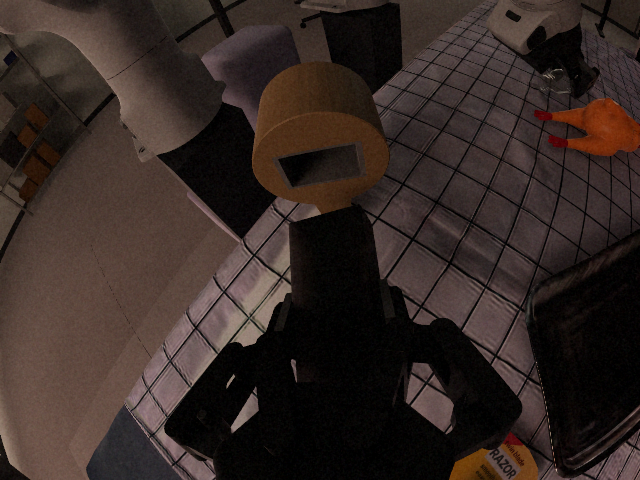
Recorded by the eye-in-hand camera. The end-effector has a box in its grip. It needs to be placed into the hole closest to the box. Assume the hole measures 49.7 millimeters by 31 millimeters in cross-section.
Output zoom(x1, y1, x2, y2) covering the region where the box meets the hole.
zoom(110, 70, 500, 460)
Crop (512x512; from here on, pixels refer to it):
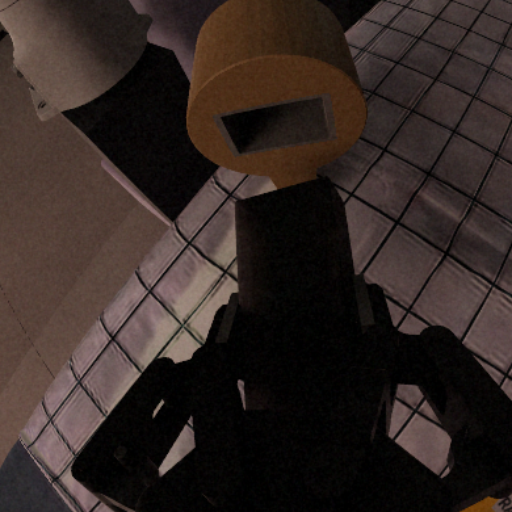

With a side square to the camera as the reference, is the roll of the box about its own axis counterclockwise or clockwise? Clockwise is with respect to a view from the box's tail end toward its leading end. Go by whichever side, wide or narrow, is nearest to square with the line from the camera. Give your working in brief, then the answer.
Across its leading end, its midline runs from (247, 212) to (337, 188)
Square to the camera, that would run from (242, 206) to (338, 196)
So it's rolled about 18° counterclockwise
So: Counterclockwise

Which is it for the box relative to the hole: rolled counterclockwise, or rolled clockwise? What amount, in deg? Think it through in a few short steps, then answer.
Across its leading end, its midline runs from (247, 212) to (337, 188)
Matched to the hole, that would run from (244, 208) to (338, 193)
So it's rolled about 11° counterclockwise
So: 11° counterclockwise

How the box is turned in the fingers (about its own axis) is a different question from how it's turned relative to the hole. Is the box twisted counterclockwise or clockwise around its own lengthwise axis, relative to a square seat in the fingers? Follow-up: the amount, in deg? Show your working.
Across its leading end, its midline runs from (247, 212) to (337, 188)
Square in the fingers, that would run from (244, 209) to (338, 192)
So it's rolled about 11° counterclockwise
So: 11° counterclockwise

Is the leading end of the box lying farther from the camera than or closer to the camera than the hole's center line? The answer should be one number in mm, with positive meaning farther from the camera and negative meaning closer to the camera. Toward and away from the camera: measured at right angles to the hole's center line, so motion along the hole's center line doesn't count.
21.0

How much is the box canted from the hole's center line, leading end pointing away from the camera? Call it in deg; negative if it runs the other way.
0

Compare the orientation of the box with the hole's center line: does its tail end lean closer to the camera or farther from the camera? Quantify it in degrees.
0°

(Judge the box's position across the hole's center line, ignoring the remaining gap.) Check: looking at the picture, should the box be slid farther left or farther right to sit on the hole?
Farther left

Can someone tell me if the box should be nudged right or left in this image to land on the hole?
It should be nudged left.

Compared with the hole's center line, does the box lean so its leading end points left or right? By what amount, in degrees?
1° left
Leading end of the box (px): (290, 201)
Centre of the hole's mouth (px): (277, 127)
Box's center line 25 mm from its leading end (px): (295, 247)
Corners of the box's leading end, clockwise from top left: (233, 200), (328, 173), (344, 201), (259, 223)
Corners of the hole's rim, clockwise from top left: (220, 116), (323, 97), (329, 138), (238, 153)
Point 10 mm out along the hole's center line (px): (279, 142)
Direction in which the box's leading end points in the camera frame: [-0.07, -0.90, 0.43]
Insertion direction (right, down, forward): [-0.06, -0.90, 0.44]
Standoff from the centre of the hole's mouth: 30.8 mm
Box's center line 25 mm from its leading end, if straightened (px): (294, 247)
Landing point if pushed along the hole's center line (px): (286, 151)
